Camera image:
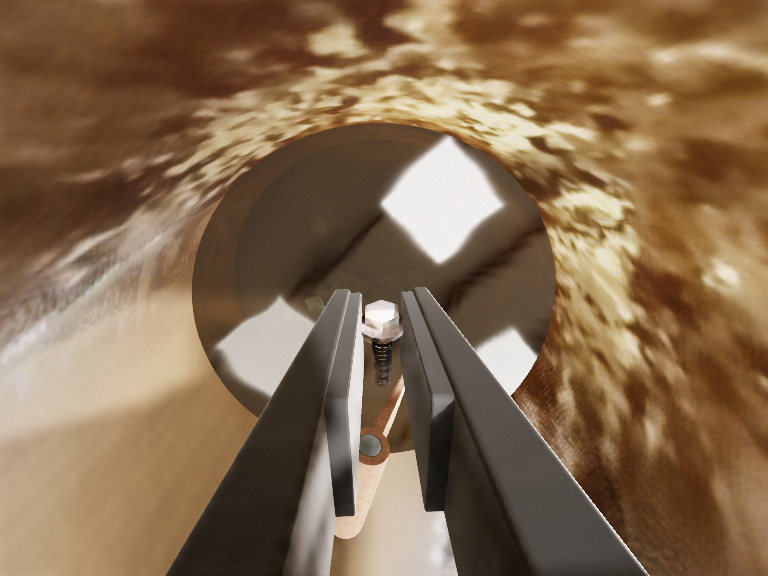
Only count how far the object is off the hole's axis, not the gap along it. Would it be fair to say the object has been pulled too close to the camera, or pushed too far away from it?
pulled
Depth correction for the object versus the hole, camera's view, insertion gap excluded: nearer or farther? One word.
farther
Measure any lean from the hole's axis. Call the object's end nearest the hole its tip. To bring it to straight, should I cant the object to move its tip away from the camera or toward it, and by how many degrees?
Tip toward the camera, 16°
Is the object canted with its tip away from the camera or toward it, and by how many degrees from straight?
Tip away from the camera, 16°
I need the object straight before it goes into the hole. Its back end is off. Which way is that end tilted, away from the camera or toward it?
Toward the camera.
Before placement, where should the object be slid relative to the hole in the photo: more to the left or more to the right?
It should be slid more to the right.
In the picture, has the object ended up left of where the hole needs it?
Yes
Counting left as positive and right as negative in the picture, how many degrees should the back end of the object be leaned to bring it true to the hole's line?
-11°
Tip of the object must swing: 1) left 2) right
1
